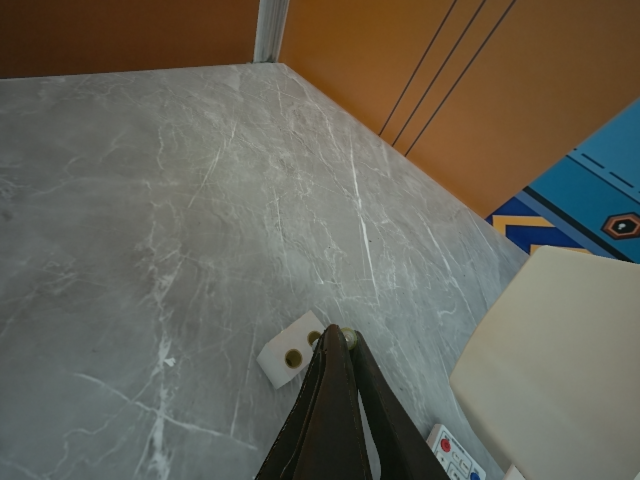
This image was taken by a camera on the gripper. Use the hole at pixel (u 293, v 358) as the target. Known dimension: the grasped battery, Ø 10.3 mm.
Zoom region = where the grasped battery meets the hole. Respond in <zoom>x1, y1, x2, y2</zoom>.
<zoom>250, 320, 350, 420</zoom>
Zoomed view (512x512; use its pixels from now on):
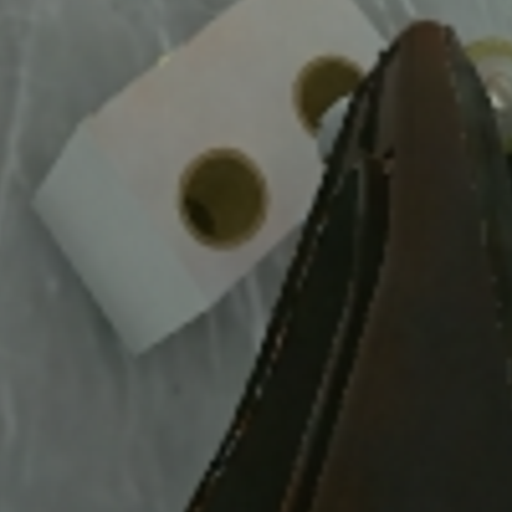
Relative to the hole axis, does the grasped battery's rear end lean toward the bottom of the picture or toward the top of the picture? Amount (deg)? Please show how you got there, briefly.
Leading end at (356, 142)
30 mm back along its center line: (448, 112)
If it were straight, that would be at (450, 68)
The difference has a component of 42.8 px toward the bottom of the picture
At about 10.08 px/mm, that's 42.8 / 10.08 = 4.2 mm
Its rear end leans asin(4.2 / 30) = 8° that way, so its leading end points toward the top of the picture
Final answer: Down, 8°
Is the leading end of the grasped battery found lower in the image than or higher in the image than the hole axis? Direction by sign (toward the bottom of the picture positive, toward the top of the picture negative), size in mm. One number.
0.2
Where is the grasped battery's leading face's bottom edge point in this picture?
(354, 189)
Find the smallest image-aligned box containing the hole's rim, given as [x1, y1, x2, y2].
[184, 155, 261, 241]
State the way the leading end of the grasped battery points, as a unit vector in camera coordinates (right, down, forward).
[-0.31, 0.46, 0.83]
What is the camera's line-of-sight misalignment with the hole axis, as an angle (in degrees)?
18°
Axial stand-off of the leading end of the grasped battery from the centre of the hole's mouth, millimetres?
33.1 mm
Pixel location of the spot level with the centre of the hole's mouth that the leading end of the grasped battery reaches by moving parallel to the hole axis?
(279, 203)
